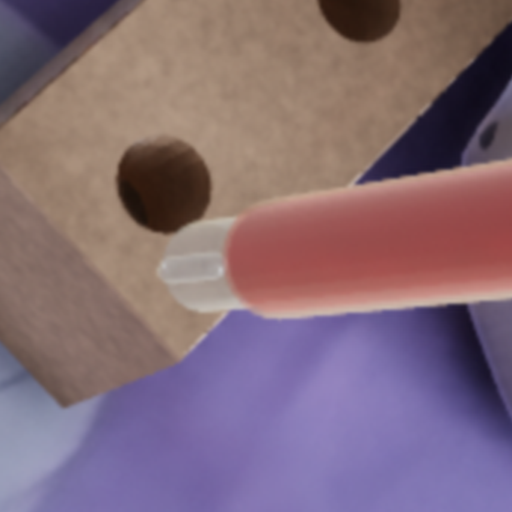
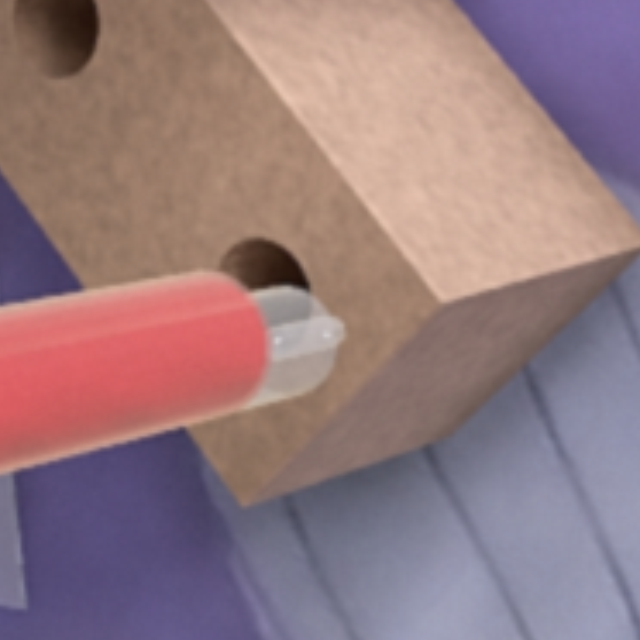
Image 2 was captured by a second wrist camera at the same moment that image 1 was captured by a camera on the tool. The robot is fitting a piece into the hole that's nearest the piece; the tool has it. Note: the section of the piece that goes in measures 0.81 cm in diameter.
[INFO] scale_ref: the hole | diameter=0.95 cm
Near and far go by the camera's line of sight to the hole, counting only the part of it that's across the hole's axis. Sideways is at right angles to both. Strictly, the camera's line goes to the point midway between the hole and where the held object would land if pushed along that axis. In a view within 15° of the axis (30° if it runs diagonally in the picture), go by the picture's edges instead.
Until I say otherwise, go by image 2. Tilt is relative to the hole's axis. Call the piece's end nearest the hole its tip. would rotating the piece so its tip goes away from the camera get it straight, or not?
no

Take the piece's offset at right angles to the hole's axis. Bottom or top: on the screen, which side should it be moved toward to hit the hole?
top

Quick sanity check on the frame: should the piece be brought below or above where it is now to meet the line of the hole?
Above

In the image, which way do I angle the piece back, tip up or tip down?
Tip up

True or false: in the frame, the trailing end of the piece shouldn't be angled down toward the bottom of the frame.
False

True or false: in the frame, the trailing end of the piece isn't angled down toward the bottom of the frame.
True

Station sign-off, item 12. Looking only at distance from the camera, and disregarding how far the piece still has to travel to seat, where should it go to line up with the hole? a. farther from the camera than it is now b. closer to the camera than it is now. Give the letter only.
a

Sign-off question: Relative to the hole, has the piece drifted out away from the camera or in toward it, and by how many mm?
In toward the camera, 8.1 mm
